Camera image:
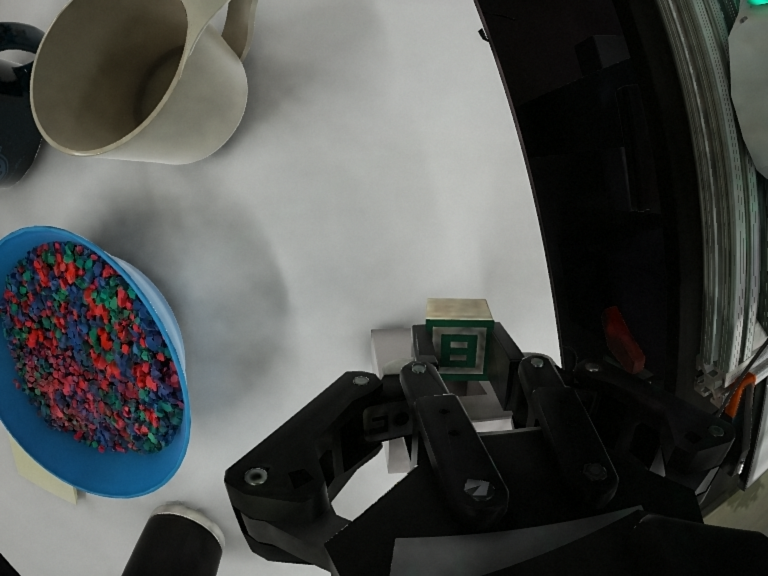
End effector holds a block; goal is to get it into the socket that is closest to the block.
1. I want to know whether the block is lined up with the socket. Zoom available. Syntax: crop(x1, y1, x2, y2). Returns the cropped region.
crop(390, 280, 540, 430)
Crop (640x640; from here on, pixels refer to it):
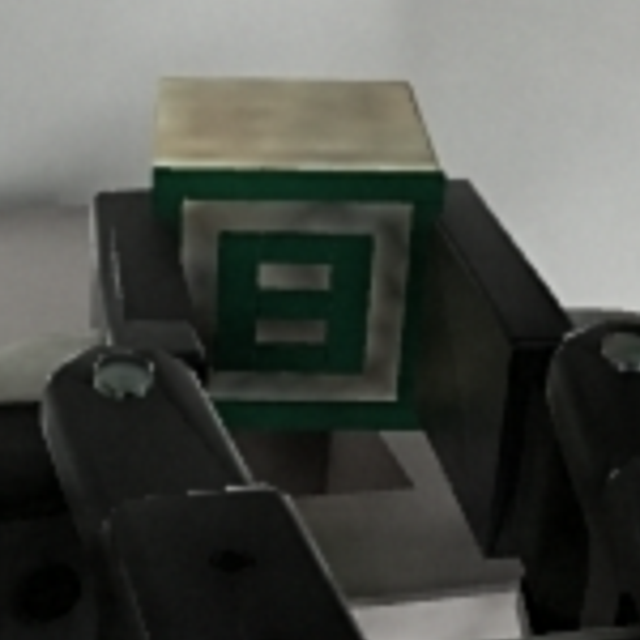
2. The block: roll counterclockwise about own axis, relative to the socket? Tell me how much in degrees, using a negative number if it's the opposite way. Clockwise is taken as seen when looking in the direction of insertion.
-12
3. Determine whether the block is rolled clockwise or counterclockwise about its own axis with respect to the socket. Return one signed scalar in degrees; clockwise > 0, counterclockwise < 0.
+12
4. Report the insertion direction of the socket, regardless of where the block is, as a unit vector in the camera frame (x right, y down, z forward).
[-0.01, 0.97, 0.24]
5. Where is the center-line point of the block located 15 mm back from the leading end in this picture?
(286, 237)
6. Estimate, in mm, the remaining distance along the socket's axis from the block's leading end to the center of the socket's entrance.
8.5 mm
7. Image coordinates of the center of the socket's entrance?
(247, 433)
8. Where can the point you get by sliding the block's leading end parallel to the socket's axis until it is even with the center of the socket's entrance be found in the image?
(273, 434)
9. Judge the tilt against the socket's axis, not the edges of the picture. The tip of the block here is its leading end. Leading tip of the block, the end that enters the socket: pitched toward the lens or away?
Away
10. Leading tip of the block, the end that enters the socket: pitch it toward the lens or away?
Toward the lens
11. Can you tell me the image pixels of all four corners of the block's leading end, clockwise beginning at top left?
(153, 303), (394, 307), (422, 431), (146, 427)
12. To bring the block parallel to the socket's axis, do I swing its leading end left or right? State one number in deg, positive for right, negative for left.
-1
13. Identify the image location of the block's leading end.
(279, 364)
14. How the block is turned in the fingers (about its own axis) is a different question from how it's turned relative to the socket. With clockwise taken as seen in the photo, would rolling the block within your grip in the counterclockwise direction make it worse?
No
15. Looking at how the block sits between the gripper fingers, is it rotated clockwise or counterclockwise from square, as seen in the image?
Clockwise
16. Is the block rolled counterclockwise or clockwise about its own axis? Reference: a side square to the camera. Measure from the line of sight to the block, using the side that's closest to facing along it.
Counterclockwise
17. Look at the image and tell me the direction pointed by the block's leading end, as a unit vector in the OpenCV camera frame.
[0.02, 0.95, 0.30]
